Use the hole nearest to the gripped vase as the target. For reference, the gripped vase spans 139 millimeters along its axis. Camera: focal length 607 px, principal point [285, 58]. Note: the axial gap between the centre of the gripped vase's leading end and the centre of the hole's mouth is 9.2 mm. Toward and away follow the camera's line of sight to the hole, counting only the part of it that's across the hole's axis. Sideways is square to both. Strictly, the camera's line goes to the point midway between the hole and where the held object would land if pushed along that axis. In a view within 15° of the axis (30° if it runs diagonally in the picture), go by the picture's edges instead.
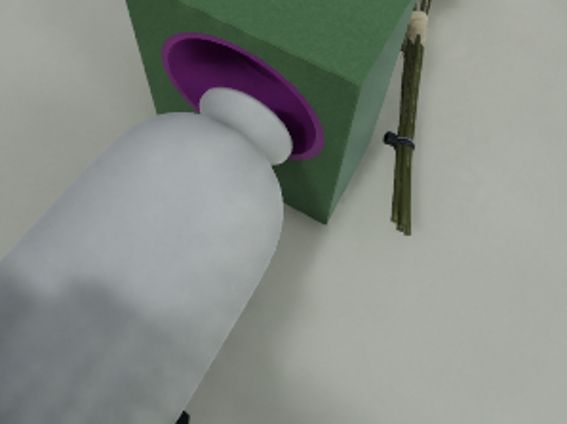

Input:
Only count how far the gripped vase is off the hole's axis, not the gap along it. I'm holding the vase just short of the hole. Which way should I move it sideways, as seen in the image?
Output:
Left.
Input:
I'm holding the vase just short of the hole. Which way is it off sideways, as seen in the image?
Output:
Right.
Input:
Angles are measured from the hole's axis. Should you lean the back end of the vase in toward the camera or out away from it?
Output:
away
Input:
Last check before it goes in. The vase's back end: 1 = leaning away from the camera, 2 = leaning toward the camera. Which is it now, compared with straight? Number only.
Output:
2
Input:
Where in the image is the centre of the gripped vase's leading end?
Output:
[246, 125]
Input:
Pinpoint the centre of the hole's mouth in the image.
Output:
[239, 100]
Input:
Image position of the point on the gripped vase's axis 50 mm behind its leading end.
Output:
[178, 215]
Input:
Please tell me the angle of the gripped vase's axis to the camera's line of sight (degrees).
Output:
61 deg
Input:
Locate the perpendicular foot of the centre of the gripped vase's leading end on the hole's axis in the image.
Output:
[228, 115]
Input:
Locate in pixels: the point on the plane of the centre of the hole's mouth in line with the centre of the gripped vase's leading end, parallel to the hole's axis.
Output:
[256, 109]
